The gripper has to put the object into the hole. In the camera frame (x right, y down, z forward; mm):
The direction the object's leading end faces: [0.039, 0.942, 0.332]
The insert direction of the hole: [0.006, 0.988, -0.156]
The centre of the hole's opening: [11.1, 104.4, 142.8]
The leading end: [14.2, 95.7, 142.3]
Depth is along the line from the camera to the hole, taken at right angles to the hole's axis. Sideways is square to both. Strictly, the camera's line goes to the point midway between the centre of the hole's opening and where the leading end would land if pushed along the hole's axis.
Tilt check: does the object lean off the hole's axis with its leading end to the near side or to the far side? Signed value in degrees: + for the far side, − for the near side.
28
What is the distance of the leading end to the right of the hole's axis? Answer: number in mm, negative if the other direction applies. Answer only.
3.3
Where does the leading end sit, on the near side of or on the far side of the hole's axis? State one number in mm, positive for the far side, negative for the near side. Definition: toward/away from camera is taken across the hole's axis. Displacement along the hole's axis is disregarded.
-1.6
